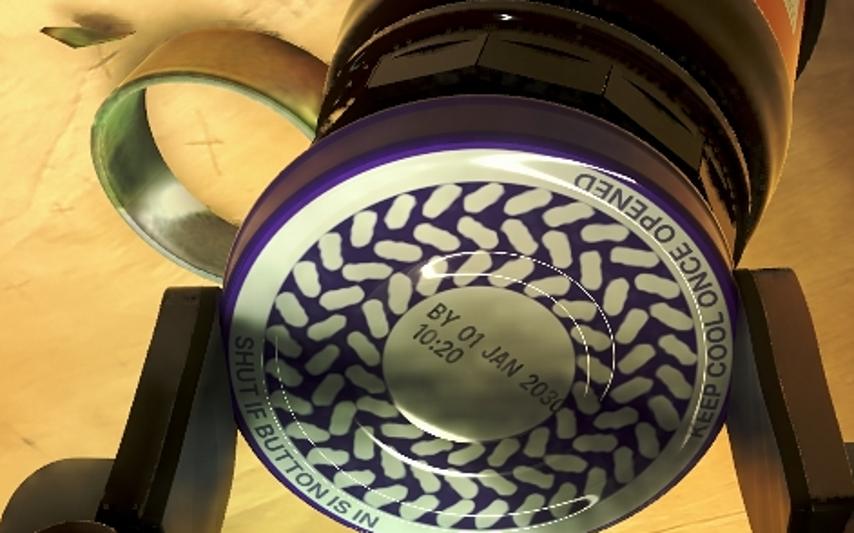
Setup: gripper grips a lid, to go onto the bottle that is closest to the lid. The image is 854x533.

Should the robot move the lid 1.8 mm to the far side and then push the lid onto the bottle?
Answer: No. That move goes the wrong way. Tilt the lid's tail end 12° left and 15° to the far side, pivoting on its leading end. Shift the lid 1.8 mm to the near side. Then slide it straight on.
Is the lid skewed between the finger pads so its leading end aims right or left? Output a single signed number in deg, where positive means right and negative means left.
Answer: 0
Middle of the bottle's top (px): x=505, y=249
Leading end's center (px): x=477, y=326
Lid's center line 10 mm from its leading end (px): x=478, y=374
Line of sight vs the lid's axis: 36°
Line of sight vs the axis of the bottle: 46°
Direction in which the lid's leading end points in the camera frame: [0.02, -0.53, 0.85]
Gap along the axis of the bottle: 13.3 mm
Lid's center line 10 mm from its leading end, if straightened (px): x=458, y=384
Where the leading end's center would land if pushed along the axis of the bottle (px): x=501, y=257
